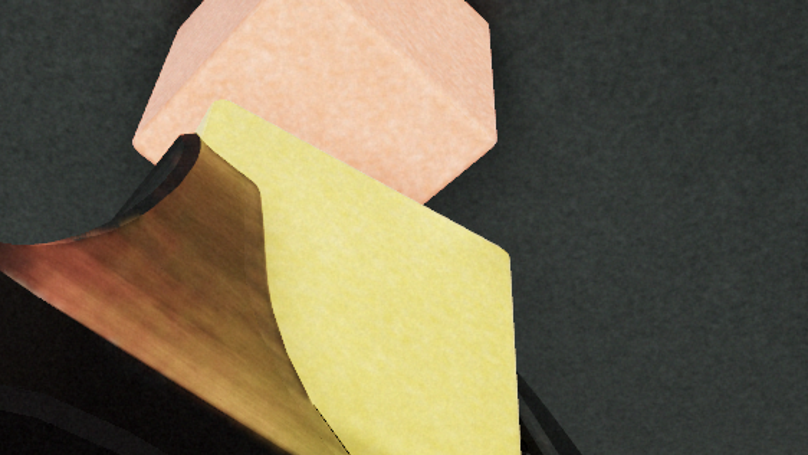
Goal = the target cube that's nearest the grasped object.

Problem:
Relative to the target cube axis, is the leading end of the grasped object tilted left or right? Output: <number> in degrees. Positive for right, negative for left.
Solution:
0.2

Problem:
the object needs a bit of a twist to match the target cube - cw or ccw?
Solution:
cw

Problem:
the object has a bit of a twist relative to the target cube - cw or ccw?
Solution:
ccw

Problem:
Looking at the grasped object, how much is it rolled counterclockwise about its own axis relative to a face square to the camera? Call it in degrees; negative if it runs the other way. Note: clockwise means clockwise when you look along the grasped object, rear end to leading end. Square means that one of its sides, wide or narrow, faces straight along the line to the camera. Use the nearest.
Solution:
-20.5
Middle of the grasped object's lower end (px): (289, 283)
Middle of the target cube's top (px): (309, 146)
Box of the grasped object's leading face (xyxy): [87, 88, 514, 436]
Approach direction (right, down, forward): [0.12, -0.63, 0.77]
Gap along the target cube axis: 2.91 cm
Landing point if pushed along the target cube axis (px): (314, 145)
